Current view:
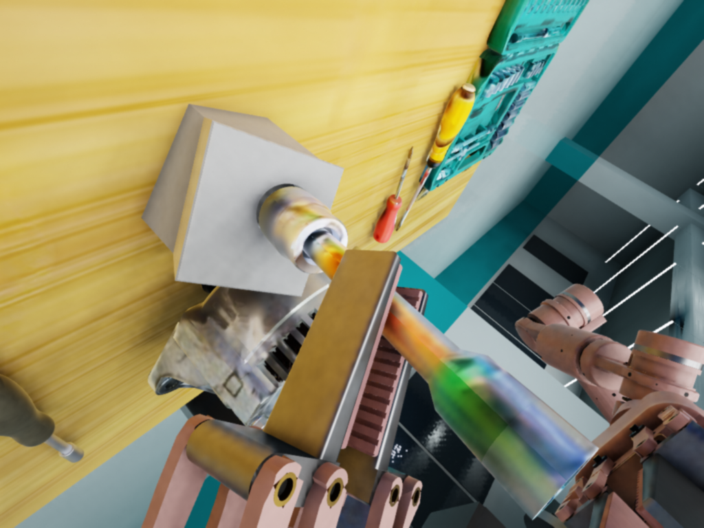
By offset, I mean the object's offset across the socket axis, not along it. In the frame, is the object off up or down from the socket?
up
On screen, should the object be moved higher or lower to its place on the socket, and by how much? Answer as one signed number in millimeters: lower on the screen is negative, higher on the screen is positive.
-2 mm
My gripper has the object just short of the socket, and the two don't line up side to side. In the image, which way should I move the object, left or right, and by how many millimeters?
Right, 2 mm
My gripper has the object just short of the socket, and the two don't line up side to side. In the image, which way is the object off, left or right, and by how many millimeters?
Left, 2 mm
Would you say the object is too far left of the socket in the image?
Yes
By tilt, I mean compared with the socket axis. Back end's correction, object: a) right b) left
b
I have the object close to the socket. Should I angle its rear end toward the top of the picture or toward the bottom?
Top
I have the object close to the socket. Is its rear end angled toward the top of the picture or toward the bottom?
Bottom
